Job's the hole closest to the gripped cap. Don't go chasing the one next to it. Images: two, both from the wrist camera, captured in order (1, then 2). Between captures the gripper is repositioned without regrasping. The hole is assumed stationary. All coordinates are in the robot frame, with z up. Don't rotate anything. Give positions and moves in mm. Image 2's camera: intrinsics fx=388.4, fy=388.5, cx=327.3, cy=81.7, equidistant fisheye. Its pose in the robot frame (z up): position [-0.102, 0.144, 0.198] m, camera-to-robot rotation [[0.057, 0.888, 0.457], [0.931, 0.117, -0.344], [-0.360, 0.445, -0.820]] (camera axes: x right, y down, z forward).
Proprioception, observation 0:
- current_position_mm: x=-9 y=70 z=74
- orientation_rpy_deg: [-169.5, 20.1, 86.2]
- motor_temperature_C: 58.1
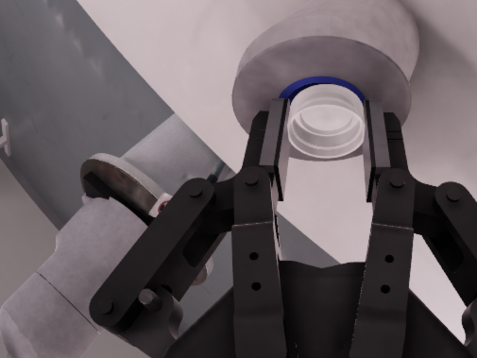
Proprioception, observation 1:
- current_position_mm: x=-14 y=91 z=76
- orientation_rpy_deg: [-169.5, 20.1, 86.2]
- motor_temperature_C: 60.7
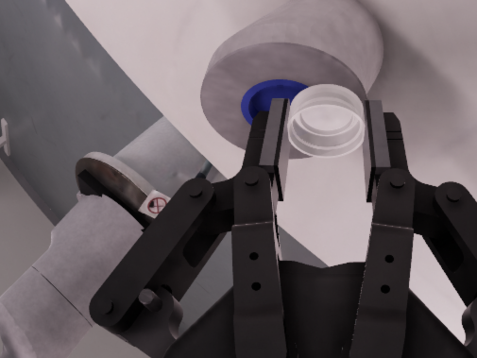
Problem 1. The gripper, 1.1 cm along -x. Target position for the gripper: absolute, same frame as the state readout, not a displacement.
x=-25 y=91 z=76
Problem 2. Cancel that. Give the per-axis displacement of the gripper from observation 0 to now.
x=-5 y=21 z=2
